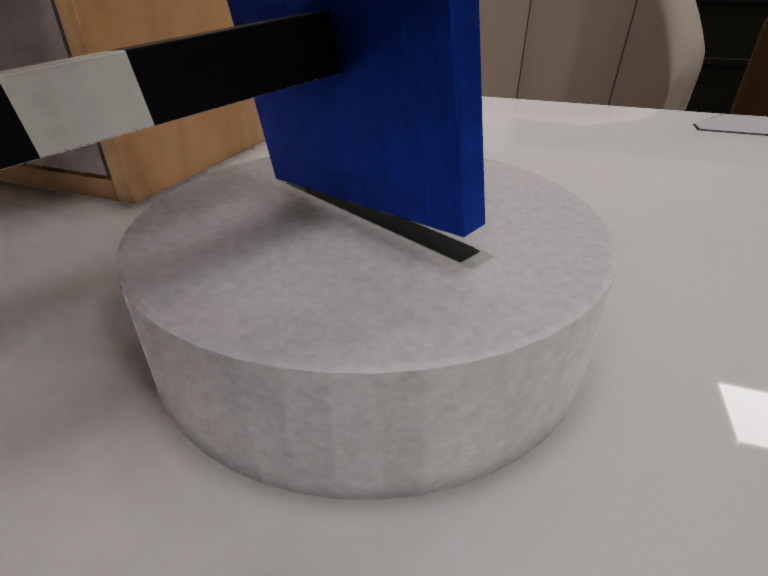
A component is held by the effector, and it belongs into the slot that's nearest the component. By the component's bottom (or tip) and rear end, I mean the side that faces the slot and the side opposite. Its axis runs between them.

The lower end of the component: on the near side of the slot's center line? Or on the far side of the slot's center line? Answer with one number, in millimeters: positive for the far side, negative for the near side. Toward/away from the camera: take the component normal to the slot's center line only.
-14
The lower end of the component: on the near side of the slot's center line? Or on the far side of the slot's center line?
near side
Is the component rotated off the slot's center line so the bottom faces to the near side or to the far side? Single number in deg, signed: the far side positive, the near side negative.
0
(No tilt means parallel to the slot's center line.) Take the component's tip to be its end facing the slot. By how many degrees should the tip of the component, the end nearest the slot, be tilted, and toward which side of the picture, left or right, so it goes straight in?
8° to the left
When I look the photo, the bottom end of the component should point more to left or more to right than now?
left
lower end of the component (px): [361, 197]
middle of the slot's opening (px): [369, 212]
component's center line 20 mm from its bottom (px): [348, 121]
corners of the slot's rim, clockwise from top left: [285, 183], [306, 176], [481, 250], [460, 262]
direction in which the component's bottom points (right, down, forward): [0.14, 0.83, 0.54]
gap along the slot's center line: 10 mm
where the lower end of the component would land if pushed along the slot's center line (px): [362, 232]
